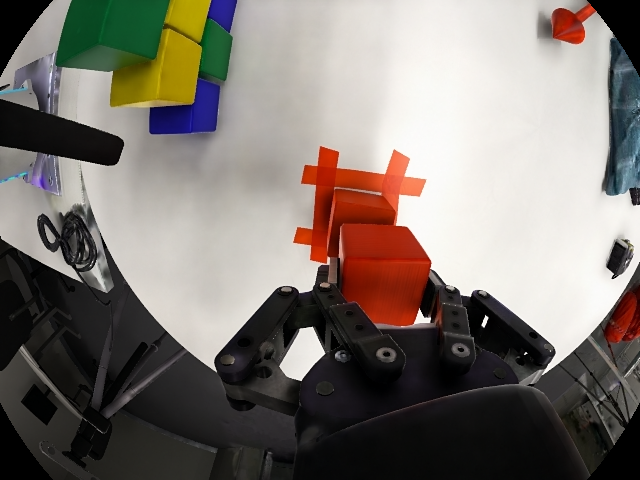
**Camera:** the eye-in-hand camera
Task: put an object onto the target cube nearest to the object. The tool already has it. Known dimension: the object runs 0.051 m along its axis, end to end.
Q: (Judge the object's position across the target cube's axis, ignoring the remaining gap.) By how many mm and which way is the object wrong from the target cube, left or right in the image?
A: 4.3 mm right

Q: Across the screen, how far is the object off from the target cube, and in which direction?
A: 4.3 mm to the right

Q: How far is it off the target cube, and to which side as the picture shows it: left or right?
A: 4.3 mm to the right

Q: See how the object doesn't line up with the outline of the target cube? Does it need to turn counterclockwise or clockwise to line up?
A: clockwise

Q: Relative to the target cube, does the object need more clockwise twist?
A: Yes.

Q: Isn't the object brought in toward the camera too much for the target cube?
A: No

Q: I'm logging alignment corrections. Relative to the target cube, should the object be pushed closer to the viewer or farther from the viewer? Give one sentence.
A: It should be pushed closer to the viewer.
